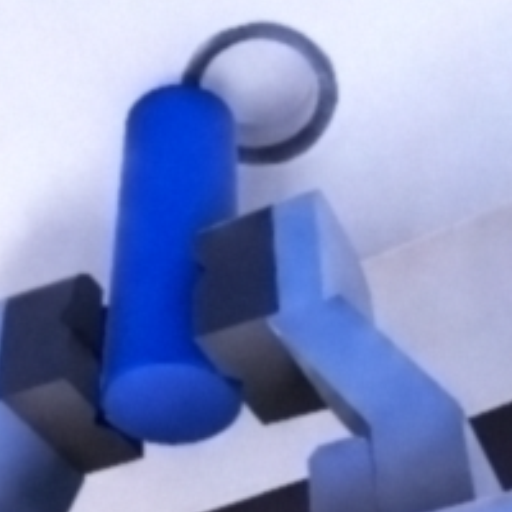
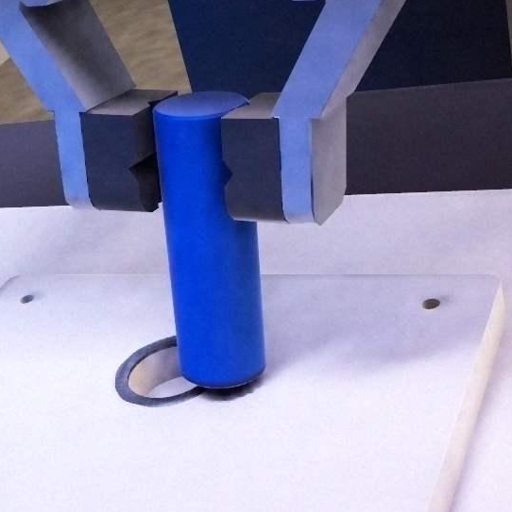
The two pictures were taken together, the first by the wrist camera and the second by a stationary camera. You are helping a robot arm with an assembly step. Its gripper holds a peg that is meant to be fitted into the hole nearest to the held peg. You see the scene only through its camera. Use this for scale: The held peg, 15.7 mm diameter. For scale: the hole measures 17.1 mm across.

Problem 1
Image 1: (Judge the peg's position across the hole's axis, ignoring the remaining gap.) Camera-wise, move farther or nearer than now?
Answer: Nearer
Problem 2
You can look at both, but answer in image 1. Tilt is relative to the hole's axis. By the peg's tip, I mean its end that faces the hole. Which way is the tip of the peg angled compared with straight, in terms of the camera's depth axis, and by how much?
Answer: Toward the camera, 11°
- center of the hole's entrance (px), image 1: (258, 95)
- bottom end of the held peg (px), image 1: (180, 127)
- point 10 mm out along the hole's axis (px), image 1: (263, 127)
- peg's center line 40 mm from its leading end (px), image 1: (173, 342)
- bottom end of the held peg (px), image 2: (223, 368)
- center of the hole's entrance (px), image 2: (171, 369)
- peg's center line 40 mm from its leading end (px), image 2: (204, 157)
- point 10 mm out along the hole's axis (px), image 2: (157, 326)
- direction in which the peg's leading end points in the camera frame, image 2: [0.11, 0.90, 0.43]
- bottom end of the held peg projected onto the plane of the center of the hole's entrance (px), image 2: (225, 376)
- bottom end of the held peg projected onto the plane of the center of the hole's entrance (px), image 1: (180, 121)
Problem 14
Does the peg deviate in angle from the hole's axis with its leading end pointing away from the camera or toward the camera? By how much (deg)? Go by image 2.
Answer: toward, 5°
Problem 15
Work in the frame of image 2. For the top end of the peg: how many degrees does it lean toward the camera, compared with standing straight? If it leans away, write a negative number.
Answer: -5°
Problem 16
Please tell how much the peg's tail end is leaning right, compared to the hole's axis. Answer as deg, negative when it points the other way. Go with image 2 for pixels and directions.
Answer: +10
